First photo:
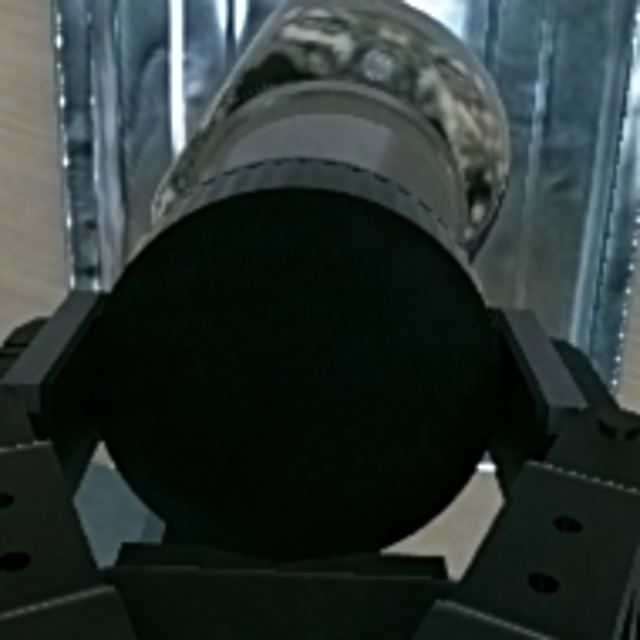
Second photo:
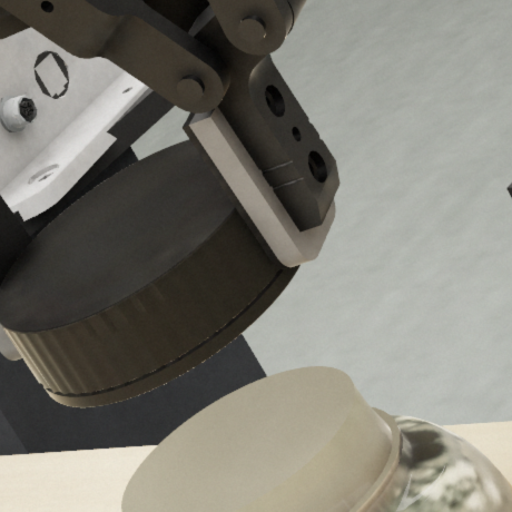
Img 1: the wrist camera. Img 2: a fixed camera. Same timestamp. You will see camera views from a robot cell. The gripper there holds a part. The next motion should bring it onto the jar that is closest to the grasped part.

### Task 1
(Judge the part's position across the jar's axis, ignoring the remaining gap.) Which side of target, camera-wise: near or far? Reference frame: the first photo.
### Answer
Far.
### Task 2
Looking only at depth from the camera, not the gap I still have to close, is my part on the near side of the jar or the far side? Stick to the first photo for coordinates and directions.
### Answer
It's on the far side.
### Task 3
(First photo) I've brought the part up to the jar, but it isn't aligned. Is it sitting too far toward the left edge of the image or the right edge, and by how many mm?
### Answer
The left edge, 3 mm
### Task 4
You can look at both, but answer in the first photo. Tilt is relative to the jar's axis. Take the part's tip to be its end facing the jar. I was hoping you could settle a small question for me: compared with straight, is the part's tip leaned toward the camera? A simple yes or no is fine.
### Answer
No
